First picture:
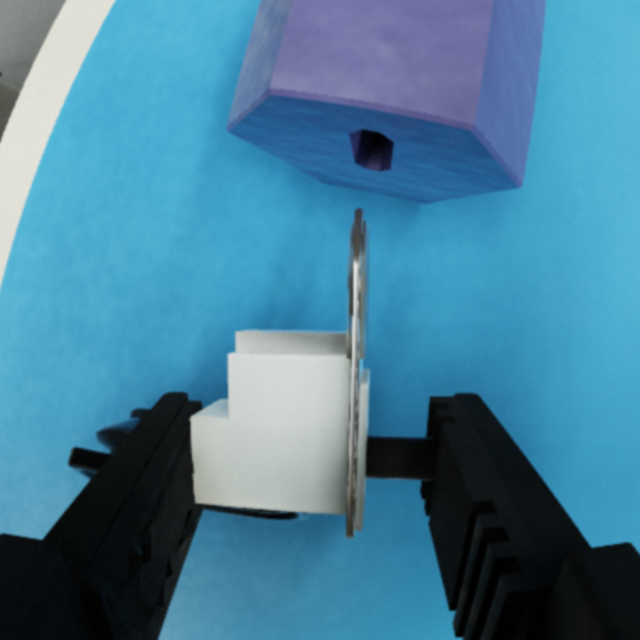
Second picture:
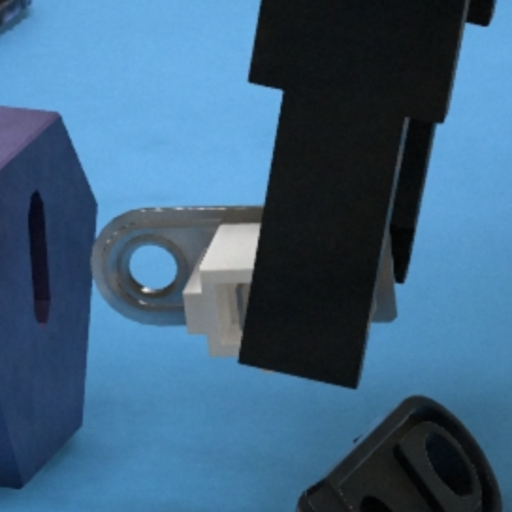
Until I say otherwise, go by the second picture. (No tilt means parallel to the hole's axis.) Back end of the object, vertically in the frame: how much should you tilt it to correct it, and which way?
8°, down
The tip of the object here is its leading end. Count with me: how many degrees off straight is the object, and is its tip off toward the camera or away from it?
9 degrees, toward the camera.
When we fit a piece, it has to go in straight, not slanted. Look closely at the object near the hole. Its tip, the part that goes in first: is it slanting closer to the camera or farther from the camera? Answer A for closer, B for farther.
A
